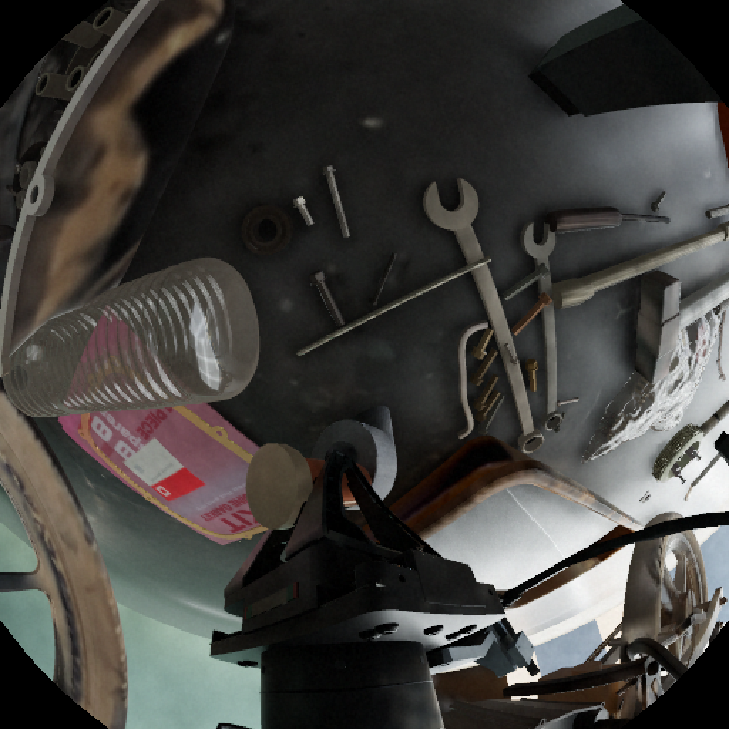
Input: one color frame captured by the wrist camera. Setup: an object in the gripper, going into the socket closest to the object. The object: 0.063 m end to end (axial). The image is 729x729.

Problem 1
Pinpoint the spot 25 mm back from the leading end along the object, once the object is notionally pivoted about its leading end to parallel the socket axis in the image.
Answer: (324, 481)
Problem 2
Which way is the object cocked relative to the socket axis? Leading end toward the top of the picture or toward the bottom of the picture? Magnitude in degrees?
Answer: 3.6 deg up
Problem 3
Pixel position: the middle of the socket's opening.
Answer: (340, 463)
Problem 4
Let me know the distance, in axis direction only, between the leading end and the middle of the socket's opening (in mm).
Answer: 4
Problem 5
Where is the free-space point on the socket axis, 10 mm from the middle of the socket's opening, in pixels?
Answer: (328, 461)
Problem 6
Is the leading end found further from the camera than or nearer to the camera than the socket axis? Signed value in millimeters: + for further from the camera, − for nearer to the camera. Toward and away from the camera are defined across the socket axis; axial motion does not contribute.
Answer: -18
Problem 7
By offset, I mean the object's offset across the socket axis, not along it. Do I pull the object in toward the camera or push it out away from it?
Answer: Push it out away from the camera, 18 mm.
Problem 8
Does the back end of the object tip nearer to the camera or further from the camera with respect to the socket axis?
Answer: nearer
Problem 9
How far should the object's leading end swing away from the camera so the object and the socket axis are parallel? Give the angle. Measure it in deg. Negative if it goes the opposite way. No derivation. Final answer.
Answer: -2.7
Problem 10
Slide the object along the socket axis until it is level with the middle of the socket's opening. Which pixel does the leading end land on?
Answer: (358, 484)
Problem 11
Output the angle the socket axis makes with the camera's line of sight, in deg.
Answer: 43.8
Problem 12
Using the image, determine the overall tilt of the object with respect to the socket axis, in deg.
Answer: 4.4
